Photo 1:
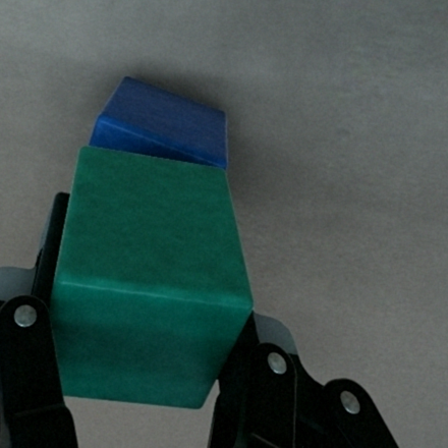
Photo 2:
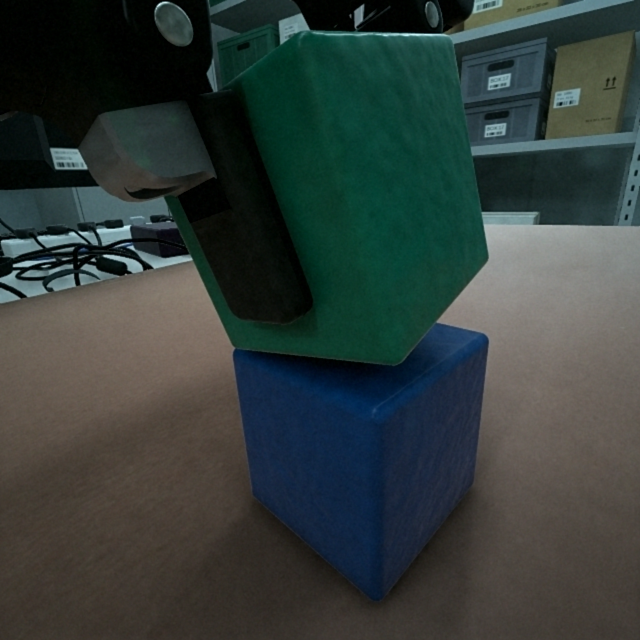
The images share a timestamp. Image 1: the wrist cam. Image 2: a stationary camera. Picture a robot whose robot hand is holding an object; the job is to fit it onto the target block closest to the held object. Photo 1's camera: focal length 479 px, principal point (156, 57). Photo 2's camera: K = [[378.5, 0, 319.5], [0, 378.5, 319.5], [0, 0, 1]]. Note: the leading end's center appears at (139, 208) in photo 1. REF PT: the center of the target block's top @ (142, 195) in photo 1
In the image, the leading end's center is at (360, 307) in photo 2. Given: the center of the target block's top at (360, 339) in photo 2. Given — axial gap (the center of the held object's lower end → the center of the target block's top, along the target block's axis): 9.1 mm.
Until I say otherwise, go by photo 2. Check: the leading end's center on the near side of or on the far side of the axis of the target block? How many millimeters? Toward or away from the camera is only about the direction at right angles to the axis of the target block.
0.6 mm to the near side
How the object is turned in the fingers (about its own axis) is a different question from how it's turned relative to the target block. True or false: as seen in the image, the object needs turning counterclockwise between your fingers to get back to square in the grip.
False
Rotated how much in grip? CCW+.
+6°
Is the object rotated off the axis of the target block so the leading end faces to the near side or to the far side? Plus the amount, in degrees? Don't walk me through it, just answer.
3° to the far side
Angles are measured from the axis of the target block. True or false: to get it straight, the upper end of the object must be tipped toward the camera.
False
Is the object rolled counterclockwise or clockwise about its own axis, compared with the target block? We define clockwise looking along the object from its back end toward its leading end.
Counterclockwise
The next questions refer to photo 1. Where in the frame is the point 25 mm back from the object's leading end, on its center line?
(138, 269)
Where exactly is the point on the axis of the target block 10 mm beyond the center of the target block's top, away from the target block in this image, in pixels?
(137, 210)
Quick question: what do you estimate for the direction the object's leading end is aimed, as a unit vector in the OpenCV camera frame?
[-0.02, -0.47, 0.88]
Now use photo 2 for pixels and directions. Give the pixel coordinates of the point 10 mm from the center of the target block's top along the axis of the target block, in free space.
(359, 303)
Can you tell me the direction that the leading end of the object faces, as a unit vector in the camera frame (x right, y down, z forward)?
[0.31, 0.88, 0.35]
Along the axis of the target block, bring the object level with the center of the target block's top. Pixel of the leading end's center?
(361, 340)
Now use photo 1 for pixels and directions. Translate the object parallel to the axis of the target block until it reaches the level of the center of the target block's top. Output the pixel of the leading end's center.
(143, 194)
